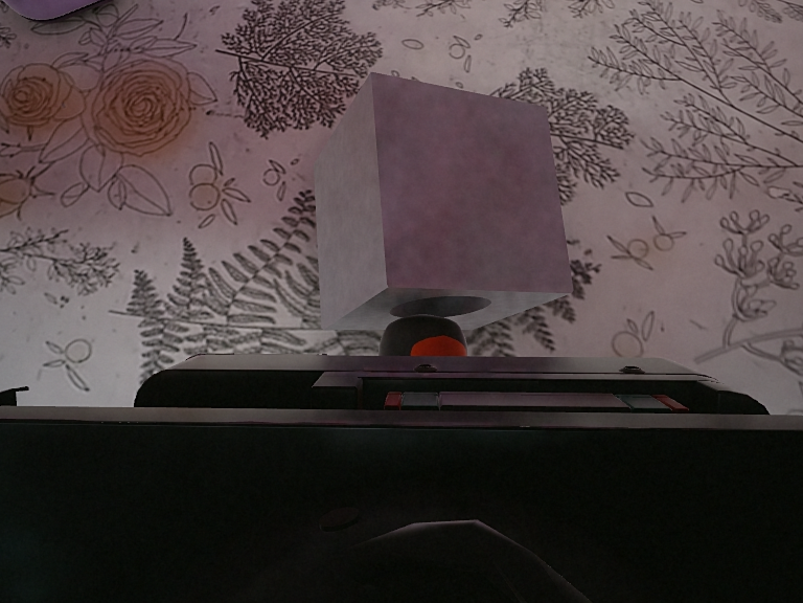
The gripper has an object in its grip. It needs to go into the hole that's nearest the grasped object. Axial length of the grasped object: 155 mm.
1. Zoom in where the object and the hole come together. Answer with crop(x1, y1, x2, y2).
crop(230, 180, 510, 460)
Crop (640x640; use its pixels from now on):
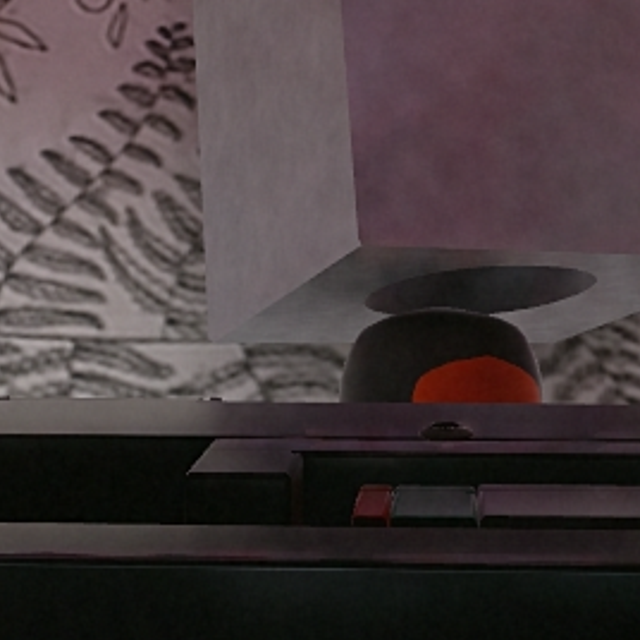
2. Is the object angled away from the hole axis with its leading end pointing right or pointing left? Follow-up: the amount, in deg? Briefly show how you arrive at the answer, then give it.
Leading end at x=439, y=313
10 mm back along its center line: x=440, y=402
If it were straight, that would be at x=446, y=402
The difference has a component of 6.7 px left
At about 9.04 px/mm, that's 6.7 / 9.04 = 0.7 mm
Its rear end leans asin(0.7 / 10) = 4° that way, so its leading end points right
=> 4° right
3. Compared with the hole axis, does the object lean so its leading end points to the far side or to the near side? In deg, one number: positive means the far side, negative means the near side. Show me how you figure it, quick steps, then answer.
If it were straight, the object would be seen about 79° from end-on
It's seen about 77° from end-on
Its rear end leans 79 - 77 = 2° to the near side, so its leading end points to the far side
=> +2
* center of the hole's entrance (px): x=479, y=293
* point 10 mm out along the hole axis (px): x=487, y=379
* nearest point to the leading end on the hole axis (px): x=481, y=314
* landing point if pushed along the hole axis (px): x=437, y=292
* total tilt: 5°
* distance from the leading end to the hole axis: 5.5 mm
